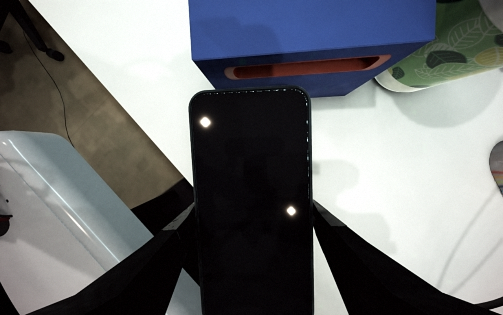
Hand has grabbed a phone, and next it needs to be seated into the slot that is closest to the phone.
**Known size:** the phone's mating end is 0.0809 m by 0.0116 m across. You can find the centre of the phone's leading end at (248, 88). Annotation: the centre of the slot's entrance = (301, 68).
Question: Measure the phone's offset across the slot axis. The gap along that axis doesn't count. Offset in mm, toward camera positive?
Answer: -3 mm

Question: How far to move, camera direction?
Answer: 3 mm toward the camera.

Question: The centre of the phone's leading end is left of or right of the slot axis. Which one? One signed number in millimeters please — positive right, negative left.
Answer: -34

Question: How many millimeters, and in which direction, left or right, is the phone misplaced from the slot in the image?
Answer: 34 mm, left

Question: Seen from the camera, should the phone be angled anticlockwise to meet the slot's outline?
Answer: Yes

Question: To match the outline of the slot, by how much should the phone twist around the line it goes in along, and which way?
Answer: Anticlockwise, 1.8°.

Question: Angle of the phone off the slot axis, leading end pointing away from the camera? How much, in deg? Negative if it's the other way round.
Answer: -0.3
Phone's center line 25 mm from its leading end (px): (249, 127)
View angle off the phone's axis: 69.1°
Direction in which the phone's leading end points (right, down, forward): [-0.04, -1.00, -0.06]
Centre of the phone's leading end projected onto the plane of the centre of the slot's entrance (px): (247, 77)
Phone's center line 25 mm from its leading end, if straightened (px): (249, 127)
